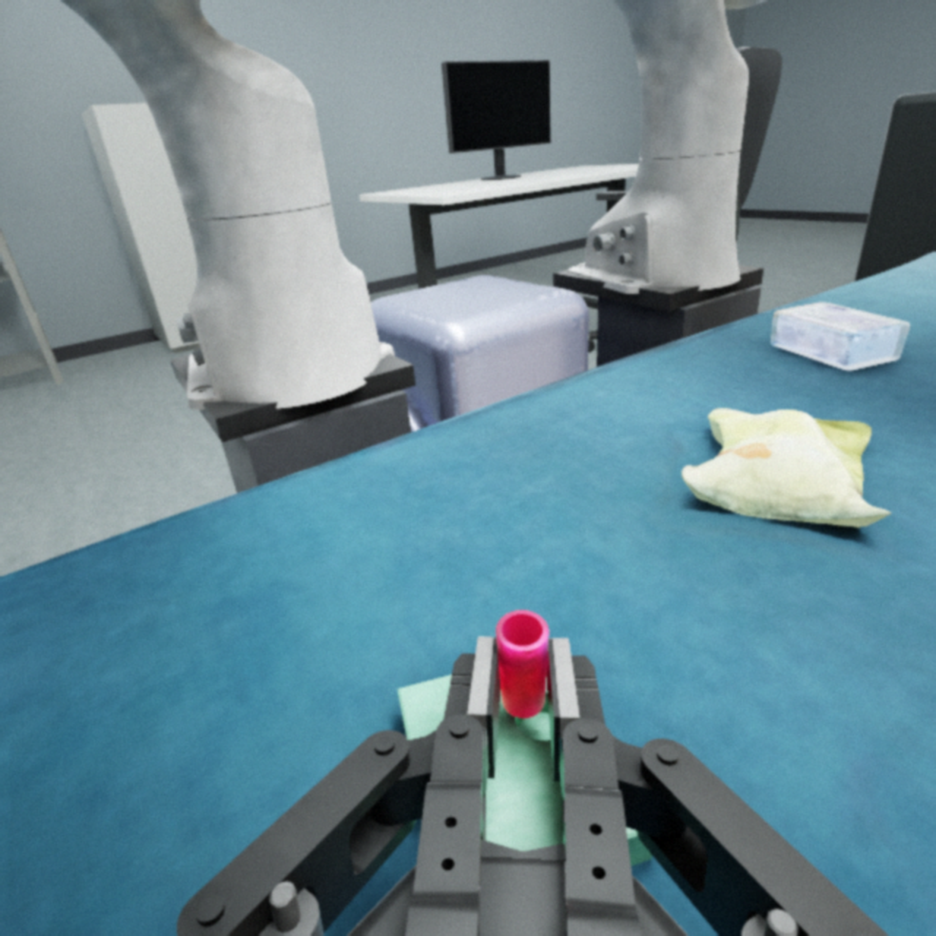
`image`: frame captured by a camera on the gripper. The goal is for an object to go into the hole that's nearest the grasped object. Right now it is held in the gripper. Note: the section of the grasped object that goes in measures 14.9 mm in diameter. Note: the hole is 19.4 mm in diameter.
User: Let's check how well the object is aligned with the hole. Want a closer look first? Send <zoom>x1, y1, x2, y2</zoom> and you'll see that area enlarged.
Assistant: <zoom>400, 620, 610, 830</zoom>
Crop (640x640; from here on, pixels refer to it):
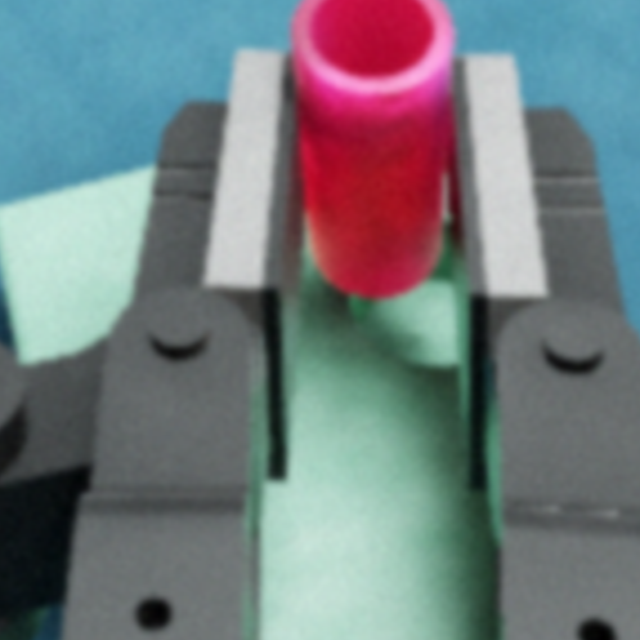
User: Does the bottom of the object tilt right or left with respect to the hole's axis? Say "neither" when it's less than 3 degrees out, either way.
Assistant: neither
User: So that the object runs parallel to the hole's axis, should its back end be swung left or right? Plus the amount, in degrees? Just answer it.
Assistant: Left, 1 degree
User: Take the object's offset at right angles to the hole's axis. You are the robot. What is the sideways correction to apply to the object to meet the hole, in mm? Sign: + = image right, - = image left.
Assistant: +6.5 mm
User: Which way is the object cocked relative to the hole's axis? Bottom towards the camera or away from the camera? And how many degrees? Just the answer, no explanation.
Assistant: Away, 6 degrees
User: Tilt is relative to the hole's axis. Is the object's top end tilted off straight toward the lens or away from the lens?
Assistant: Toward the lens, 6 degrees.
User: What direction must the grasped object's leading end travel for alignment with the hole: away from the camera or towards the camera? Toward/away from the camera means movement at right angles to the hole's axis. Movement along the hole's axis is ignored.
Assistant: Towards
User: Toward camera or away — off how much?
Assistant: 2.5 mm away from the camera.
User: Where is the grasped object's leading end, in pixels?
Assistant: (375, 243)
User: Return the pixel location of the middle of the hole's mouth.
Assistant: (436, 289)
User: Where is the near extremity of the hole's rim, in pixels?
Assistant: (441, 365)
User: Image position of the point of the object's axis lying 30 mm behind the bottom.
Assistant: (372, 65)
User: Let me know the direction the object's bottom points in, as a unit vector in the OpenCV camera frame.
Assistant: [0.06, 0.82, 0.57]
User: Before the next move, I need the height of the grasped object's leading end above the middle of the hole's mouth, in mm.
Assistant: 4.4 mm
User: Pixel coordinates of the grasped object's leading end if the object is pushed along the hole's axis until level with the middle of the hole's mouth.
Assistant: (376, 271)
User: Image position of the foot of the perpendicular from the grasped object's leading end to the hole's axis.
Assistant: (436, 261)
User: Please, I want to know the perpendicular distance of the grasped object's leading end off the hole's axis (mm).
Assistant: 7.0 mm
